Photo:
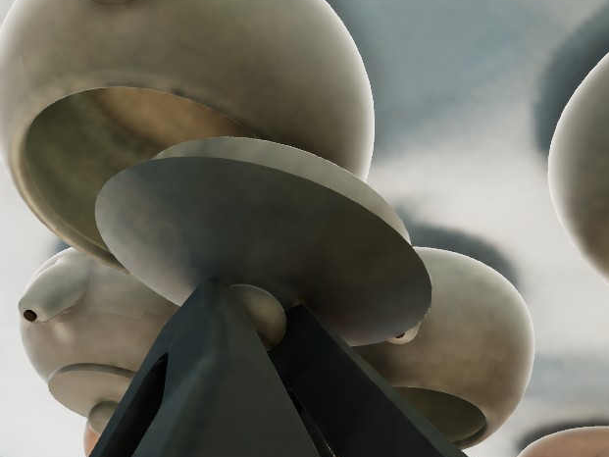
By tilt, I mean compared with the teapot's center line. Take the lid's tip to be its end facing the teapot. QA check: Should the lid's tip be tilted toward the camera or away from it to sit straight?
The tip should be tilted 9° away from the camera.
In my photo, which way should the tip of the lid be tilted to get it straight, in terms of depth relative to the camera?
Away from the camera
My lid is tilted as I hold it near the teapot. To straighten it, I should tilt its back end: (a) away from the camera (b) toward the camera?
b
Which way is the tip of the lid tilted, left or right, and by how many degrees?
Right, 3 degrees
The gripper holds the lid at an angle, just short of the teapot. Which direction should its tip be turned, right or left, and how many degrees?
Left, 3 degrees
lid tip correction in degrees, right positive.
-3
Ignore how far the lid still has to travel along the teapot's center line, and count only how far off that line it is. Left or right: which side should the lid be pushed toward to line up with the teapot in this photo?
left
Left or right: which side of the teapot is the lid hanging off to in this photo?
right
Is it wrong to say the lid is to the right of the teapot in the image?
No
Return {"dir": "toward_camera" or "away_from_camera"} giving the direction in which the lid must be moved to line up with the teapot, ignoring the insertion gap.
{"dir": "away_from_camera"}
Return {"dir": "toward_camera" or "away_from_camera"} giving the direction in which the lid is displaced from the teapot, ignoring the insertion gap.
{"dir": "toward_camera"}
